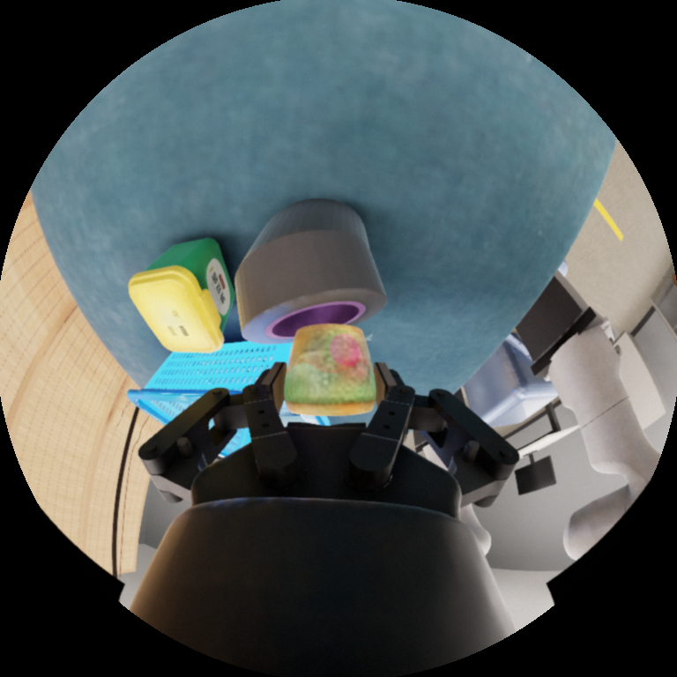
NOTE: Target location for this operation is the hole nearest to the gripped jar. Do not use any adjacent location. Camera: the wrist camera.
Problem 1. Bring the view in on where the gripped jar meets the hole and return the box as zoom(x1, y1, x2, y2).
zoom(230, 310, 400, 480)
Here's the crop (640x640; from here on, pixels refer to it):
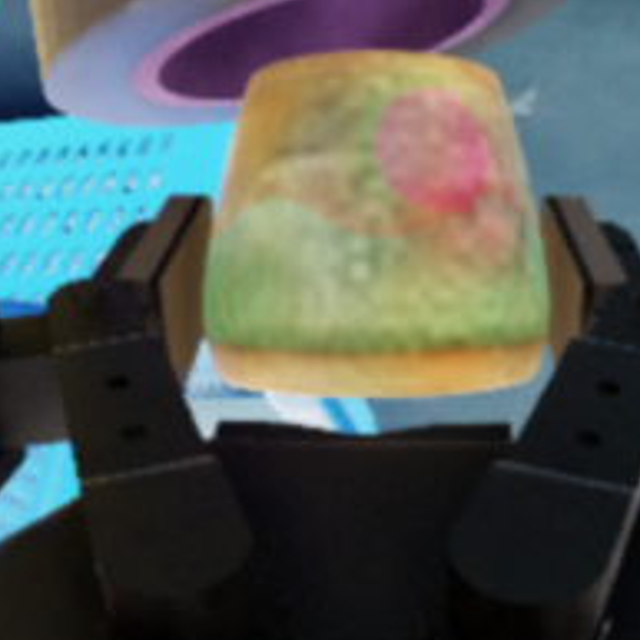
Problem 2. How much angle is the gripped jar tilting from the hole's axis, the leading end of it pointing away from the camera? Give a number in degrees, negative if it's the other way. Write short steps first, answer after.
If it were straight, the gripped jar would be seen about 77° from end-on
It's seen about 78° from end-on
Its tail end leans 78 - 77 = 1° farther from the camera, so its leading end points closer to the camera
Answer: -1
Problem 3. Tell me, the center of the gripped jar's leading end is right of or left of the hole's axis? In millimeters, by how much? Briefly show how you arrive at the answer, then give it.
Leading end at (374, 78), hole at (323, 46)
Gap along the axis ≈ 7.4 mm
Pushed straight in, it lands at (364, 39)
Its miss has a component of 40.8 px right
Scale that way ≈ 5.56 px/mm
Offset = 40.8 / 5.56 = 7.3 mm
Answer: right, 7.3 mm
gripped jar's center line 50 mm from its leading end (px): (376, 360)
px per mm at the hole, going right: 5.6
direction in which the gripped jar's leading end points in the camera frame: [-0.01, -0.98, 0.18]
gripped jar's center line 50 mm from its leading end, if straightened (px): (446, 350)
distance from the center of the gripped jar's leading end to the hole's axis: 7.8 mm
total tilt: 14 deg
